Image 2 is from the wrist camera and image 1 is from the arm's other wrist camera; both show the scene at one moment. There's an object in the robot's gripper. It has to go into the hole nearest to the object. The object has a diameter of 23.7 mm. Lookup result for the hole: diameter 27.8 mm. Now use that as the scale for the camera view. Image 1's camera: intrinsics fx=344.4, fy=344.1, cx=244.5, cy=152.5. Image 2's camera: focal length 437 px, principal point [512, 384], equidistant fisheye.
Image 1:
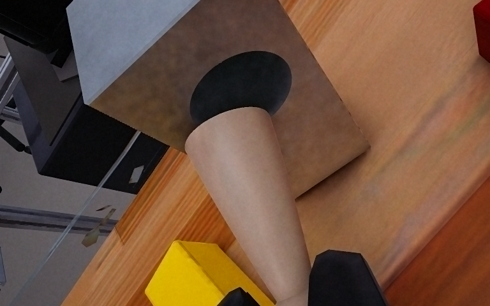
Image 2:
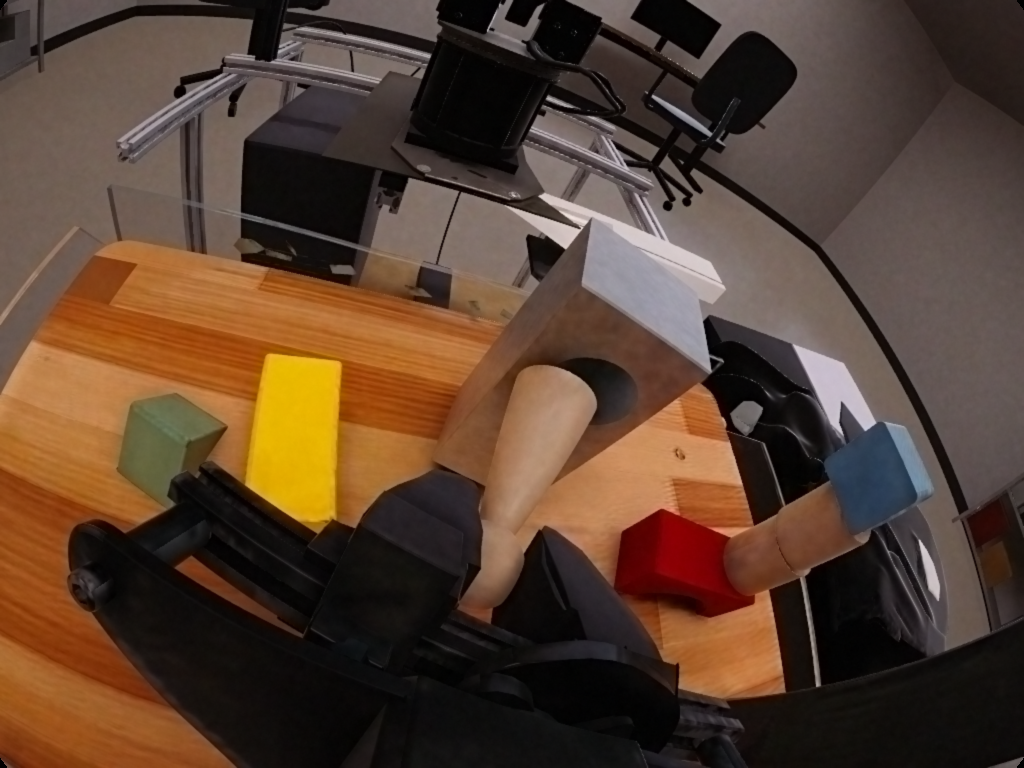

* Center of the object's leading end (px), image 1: [228, 134]
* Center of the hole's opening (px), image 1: [242, 98]
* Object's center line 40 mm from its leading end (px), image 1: [293, 286]
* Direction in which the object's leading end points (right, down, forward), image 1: [-0.37, -0.85, 0.38]
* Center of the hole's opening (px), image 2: [589, 394]
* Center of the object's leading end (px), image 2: [555, 395]
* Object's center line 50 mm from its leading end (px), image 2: [480, 561]
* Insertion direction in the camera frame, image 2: [0.21, -0.71, 0.67]
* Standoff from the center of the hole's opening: 4.0 mm
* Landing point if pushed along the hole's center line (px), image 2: [557, 385]
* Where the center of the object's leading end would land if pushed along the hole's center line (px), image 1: [223, 123]
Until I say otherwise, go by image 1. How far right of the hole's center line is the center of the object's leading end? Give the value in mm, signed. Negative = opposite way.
-7.7
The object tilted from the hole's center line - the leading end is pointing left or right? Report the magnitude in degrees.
Right, 4°
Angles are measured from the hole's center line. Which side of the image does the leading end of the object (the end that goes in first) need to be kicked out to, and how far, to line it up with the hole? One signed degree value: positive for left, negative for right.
4°
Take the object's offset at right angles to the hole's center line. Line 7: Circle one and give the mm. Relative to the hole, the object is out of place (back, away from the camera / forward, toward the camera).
Back, away from the camera, 5.5 mm
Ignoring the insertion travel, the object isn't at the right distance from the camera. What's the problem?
It's too far from the camera.
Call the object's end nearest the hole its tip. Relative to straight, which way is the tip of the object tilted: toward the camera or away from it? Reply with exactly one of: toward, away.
toward
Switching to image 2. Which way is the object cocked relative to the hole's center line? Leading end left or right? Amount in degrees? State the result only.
Right, 10°
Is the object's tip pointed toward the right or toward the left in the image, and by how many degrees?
Toward the right, 10°
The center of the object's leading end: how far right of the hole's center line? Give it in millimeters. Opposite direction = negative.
-9.3
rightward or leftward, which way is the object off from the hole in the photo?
leftward
